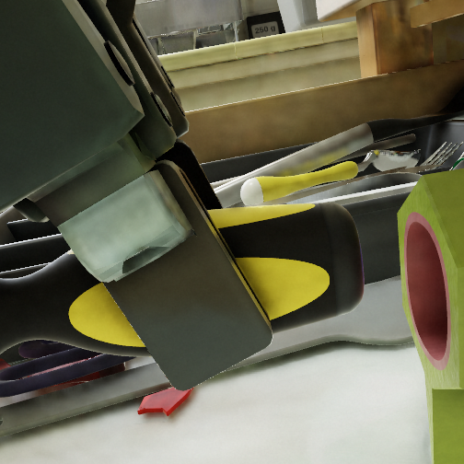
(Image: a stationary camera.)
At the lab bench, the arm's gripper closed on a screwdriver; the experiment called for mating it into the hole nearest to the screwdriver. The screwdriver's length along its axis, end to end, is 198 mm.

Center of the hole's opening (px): [425, 290]
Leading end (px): [360, 254]
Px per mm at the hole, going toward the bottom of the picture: 4.8
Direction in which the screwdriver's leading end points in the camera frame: [0.99, -0.16, -0.05]
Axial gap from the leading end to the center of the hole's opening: 12 mm
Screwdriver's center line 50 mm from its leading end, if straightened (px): [125, 292]
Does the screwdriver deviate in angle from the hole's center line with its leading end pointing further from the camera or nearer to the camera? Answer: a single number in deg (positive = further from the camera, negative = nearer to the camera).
-0.6
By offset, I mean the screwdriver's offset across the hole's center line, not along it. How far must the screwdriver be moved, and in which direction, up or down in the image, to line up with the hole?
10 mm down
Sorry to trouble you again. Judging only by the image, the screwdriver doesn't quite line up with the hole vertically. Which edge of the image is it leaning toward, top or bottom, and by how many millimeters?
Top, 10 mm
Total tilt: 0.6 deg
